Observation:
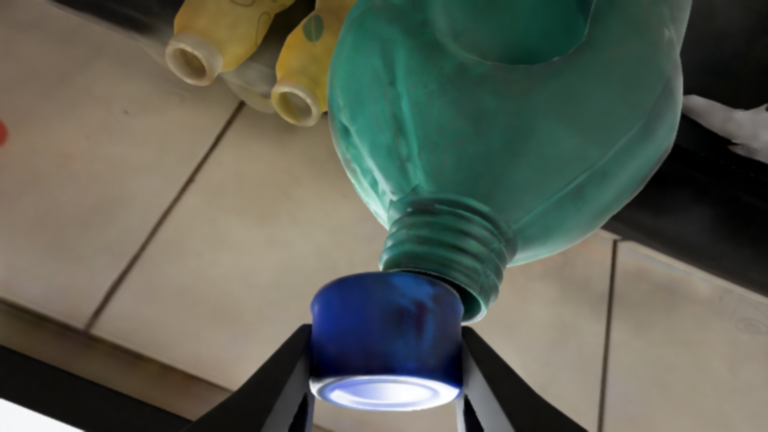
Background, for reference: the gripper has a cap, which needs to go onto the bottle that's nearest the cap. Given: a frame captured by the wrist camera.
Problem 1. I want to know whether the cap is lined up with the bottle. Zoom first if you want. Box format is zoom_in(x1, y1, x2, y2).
zoom_in(180, 112, 500, 432)
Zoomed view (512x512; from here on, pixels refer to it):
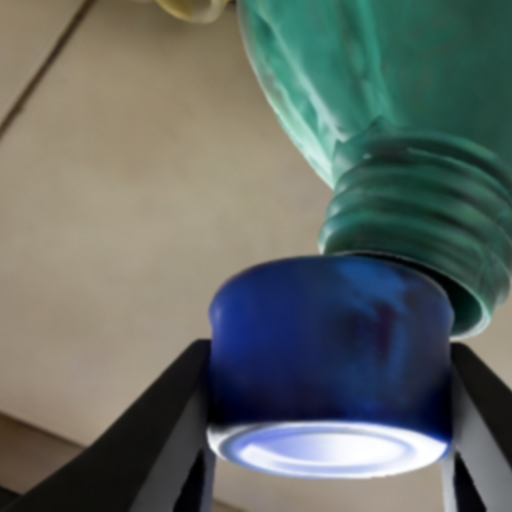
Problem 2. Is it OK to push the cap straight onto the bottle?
Not yet. Tilt the cap's tail end 17.6° to the left, pivoting on its leading end. Shift the cap 9 mm to the right and 3 mm away from the viewer. Then push it straight on.
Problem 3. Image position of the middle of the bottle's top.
(401, 297)
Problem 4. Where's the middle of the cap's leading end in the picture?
(331, 308)
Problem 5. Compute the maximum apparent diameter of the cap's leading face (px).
242
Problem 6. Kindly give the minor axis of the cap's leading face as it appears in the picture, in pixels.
98
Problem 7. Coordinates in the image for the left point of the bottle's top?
(316, 268)
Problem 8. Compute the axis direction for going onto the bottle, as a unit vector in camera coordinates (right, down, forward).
[0.32, -0.79, 0.53]
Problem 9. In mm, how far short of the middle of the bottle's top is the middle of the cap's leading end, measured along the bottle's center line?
7 mm
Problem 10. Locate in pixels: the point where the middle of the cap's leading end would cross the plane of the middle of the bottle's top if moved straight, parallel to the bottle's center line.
(345, 268)
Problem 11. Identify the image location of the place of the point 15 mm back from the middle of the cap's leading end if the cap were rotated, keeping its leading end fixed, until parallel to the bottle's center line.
(295, 406)
